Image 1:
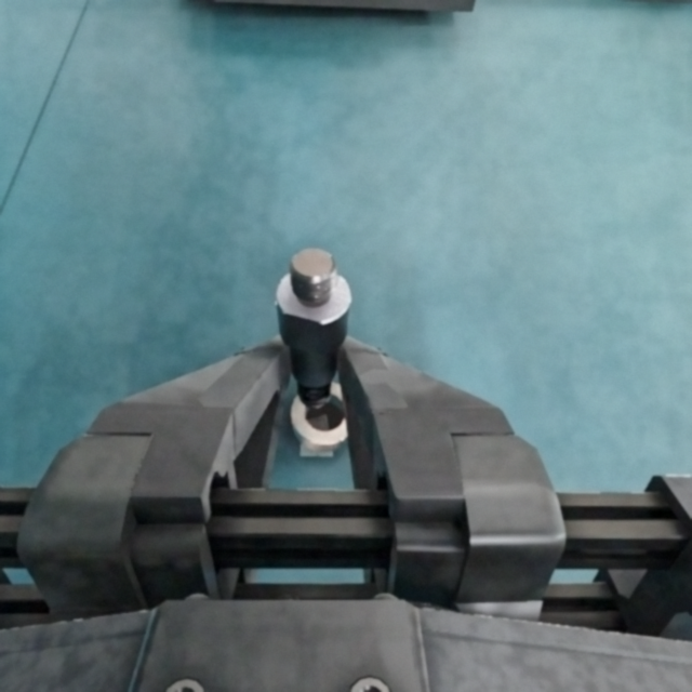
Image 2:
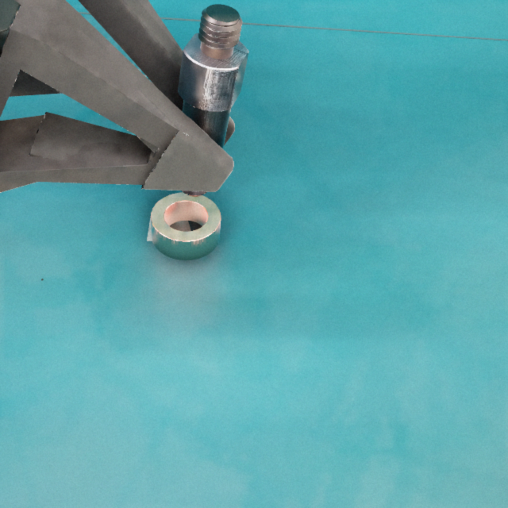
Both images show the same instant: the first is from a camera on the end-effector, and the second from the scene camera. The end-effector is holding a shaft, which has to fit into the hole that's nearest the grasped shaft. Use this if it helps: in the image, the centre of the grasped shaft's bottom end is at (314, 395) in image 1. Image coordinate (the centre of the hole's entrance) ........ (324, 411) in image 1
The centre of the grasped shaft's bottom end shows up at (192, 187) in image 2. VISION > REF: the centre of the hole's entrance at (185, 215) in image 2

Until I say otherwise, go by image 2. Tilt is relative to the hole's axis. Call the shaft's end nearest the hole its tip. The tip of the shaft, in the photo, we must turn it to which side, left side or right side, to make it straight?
right
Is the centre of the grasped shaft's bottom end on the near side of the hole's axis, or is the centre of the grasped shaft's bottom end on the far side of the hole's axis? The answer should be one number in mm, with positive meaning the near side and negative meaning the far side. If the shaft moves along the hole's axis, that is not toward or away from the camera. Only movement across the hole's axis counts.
-3.6
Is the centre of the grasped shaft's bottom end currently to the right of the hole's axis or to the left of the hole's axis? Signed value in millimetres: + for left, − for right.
-2.2
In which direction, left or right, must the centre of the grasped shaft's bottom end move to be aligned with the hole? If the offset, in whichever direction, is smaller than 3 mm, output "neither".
neither
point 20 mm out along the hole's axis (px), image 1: (325, 390)
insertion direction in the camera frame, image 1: [-0.05, 0.48, 0.88]
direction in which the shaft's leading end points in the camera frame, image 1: [-0.05, 0.57, 0.82]
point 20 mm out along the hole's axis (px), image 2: (186, 173)
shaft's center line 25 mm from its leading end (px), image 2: (202, 130)
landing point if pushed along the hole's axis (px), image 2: (192, 208)
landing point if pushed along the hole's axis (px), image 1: (315, 406)
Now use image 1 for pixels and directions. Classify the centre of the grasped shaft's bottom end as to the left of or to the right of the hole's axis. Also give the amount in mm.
3.7 mm left
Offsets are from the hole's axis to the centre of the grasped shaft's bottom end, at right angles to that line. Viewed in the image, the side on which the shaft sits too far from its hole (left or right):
Left
